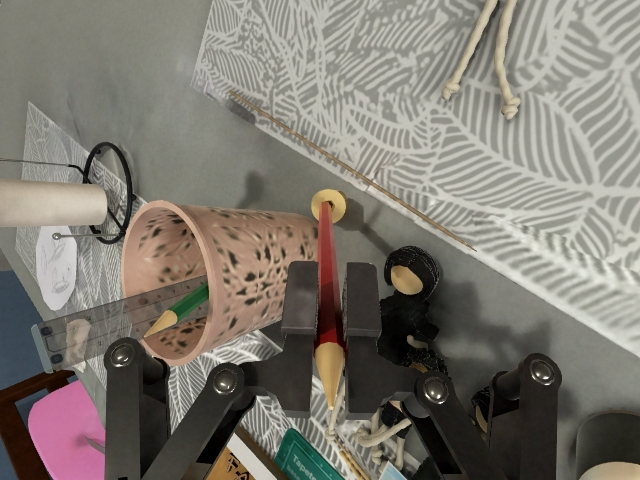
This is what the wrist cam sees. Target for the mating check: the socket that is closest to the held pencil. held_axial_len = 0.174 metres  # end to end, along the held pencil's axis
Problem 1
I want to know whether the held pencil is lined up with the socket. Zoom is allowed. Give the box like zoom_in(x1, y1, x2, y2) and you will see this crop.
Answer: zoom_in(280, 140, 380, 240)
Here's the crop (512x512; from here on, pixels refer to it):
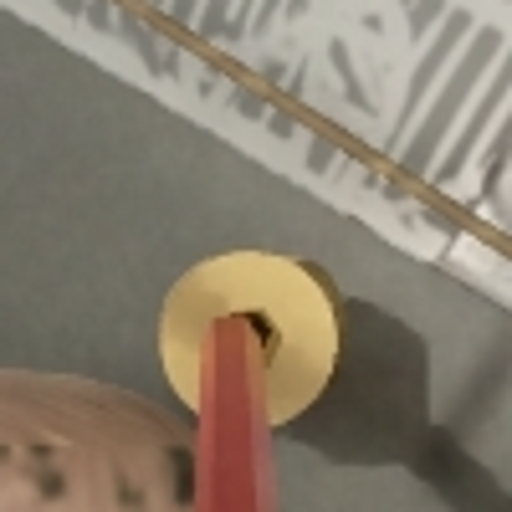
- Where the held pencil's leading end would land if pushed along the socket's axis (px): (229, 338)
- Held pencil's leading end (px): (230, 339)
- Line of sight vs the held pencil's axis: 12°
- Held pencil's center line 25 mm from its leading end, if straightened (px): (240, 347)

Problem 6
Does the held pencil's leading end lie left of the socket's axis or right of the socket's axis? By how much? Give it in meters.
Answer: 0.0024 m left

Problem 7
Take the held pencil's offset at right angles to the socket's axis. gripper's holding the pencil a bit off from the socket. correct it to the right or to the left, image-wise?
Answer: to the right
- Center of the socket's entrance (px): (249, 341)

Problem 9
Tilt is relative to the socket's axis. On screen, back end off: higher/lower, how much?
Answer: Lower, 10°

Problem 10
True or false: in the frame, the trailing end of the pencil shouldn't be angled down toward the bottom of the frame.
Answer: True
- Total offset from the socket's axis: 0.0024 m
